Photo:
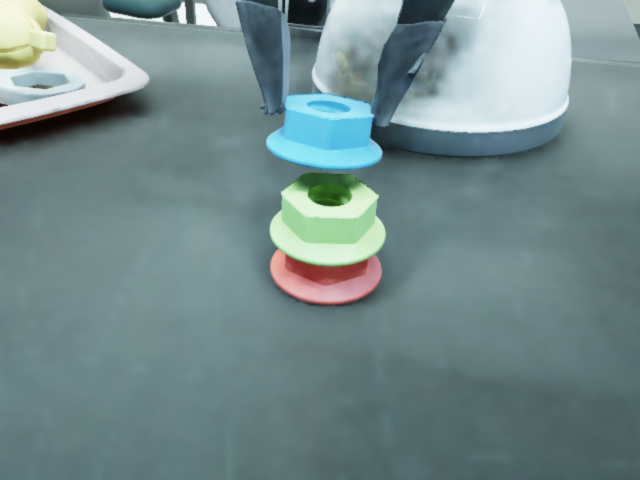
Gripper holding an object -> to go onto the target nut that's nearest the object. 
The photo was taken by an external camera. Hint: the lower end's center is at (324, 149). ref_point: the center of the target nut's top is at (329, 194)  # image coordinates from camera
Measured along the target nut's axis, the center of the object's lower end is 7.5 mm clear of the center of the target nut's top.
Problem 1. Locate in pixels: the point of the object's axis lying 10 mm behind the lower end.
(327, 116)
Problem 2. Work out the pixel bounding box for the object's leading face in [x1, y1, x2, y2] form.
[266, 131, 381, 171]
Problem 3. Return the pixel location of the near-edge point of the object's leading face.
(322, 170)
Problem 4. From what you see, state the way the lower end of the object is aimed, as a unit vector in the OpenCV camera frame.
[-0.10, 0.88, 0.45]
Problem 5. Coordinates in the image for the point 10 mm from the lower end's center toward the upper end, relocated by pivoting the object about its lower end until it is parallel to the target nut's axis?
(325, 118)
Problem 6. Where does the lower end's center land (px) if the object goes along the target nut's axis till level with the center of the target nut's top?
(322, 172)
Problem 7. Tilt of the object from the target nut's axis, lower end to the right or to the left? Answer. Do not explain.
Left
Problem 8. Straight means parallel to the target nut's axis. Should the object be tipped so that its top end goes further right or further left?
left
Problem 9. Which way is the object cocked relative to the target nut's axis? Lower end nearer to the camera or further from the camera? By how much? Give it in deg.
7° nearer
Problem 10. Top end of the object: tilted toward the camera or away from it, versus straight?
Away
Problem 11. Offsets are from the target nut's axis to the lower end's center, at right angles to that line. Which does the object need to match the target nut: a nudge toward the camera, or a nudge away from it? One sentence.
It needs a nudge toward the camera.
